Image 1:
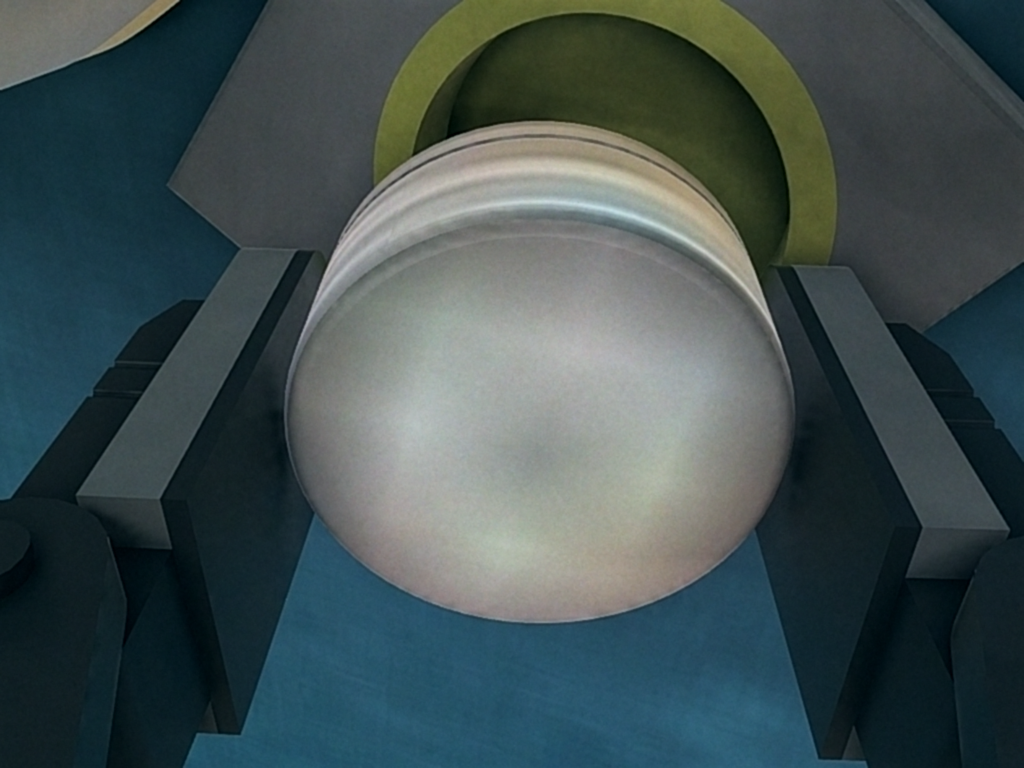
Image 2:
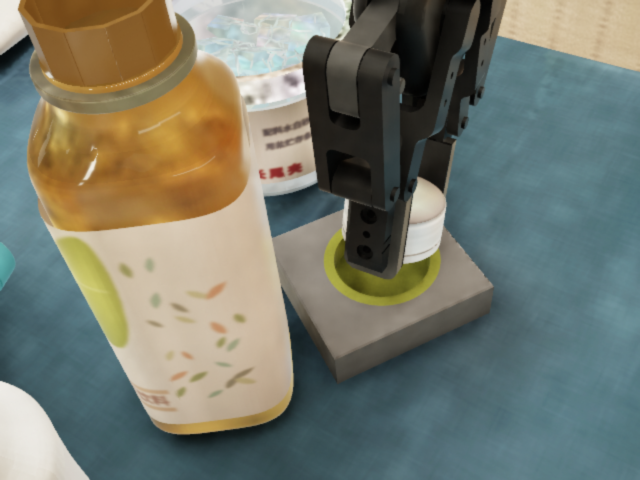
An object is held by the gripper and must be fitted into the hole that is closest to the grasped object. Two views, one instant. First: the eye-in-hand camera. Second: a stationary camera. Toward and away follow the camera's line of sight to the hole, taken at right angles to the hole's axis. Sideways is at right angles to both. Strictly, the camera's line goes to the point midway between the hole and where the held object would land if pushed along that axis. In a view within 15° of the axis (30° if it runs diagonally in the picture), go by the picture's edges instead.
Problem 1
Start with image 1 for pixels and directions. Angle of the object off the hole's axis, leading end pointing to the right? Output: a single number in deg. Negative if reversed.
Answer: -14
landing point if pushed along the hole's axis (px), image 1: (584, 253)
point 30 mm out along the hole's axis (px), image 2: (380, 211)
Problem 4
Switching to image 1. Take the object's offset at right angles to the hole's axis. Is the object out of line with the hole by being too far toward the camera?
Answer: No
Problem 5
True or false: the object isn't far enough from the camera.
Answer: False
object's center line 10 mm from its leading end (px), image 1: (538, 391)
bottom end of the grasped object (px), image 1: (538, 332)
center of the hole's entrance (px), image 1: (589, 216)
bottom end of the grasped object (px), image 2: (390, 234)
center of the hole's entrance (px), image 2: (381, 258)
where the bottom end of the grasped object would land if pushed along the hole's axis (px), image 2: (391, 261)
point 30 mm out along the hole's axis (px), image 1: (504, 353)
